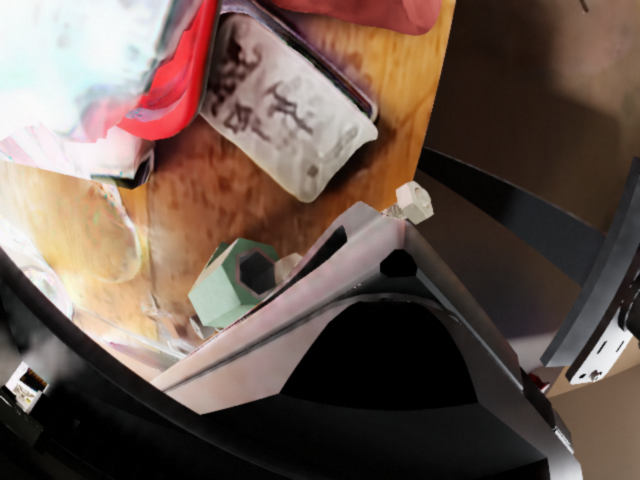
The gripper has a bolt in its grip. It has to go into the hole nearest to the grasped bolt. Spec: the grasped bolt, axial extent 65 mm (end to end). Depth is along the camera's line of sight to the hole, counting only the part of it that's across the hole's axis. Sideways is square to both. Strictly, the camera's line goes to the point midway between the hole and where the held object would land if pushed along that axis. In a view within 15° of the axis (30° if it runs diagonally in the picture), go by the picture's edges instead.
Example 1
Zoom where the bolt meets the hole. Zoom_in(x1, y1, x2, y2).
zoom_in(200, 200, 360, 360)
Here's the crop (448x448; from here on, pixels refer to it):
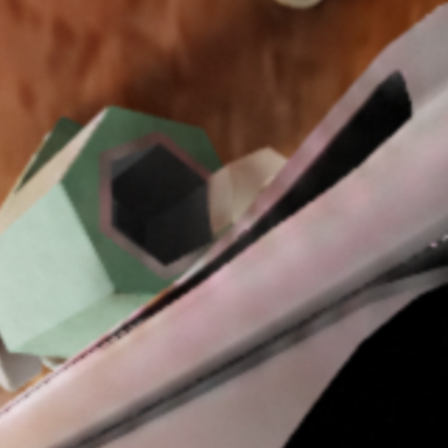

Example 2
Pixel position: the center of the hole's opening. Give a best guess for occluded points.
(162, 202)

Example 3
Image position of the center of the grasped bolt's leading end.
(250, 214)

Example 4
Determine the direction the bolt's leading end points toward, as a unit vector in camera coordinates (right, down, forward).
[-0.64, 0.42, 0.64]

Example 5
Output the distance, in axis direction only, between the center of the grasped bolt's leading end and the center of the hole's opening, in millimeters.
2.0

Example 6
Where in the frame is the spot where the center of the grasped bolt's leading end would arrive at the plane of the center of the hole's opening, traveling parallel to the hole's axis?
(242, 219)

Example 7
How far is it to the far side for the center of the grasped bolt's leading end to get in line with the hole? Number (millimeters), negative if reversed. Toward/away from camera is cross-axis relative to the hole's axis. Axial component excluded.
-11.0
